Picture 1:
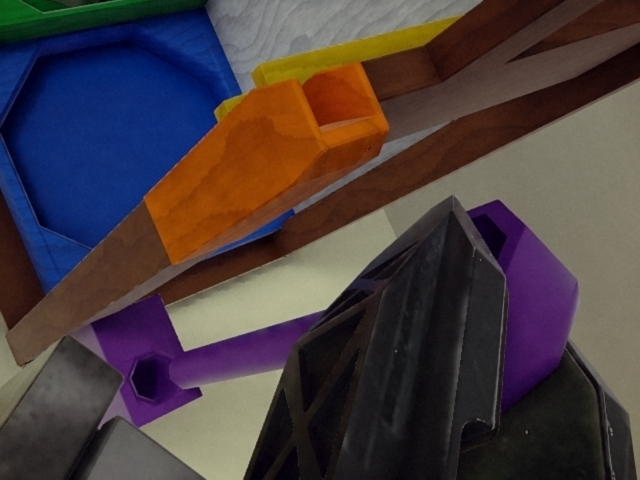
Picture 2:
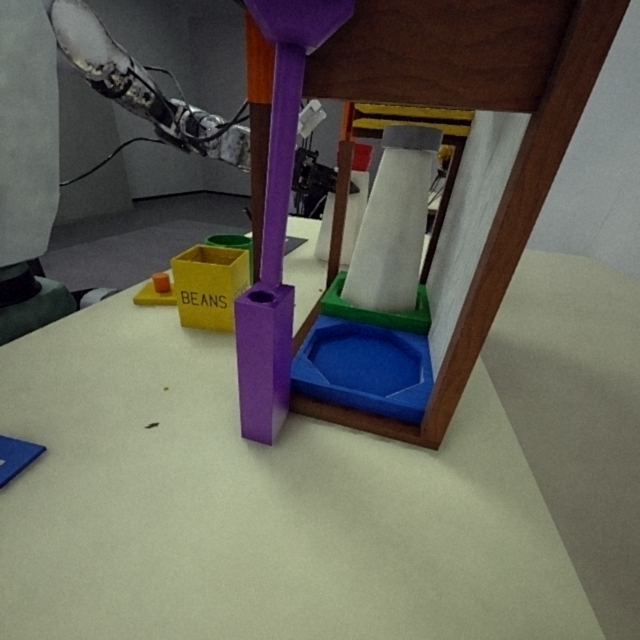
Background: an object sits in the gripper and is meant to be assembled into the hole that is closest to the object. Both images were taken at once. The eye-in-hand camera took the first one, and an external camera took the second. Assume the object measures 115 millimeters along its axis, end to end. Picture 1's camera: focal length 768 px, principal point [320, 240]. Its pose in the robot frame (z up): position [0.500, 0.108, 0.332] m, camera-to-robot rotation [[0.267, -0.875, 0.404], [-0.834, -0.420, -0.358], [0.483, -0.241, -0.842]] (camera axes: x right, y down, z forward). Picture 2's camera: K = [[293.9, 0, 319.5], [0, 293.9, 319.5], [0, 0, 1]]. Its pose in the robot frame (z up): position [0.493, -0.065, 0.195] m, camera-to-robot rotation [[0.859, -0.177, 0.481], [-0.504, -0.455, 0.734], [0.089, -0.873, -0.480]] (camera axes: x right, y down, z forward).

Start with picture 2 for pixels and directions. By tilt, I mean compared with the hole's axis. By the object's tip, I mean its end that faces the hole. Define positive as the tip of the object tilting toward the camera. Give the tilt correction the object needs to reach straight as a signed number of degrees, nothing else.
4
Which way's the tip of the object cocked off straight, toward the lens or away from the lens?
Away
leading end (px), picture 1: [181, 371]
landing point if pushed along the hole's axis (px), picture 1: [172, 374]
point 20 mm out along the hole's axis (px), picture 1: [180, 369]
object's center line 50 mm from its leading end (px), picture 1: [284, 345]
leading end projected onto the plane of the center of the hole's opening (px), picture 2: [270, 299]
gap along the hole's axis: 7.3 mm
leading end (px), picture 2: [270, 284]
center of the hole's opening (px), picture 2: [262, 296]
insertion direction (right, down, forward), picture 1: [-0.48, 0.24, 0.84]
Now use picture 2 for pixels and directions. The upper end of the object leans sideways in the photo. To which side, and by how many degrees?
Right, 4°
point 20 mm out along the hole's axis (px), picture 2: [262, 255]
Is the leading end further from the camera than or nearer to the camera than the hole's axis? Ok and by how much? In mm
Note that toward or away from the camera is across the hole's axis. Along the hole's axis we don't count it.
nearer, 2.9 mm
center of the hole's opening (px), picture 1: [155, 377]
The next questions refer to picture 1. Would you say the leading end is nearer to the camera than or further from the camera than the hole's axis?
further
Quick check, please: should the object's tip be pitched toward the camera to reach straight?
No
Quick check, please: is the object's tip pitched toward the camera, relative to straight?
Yes
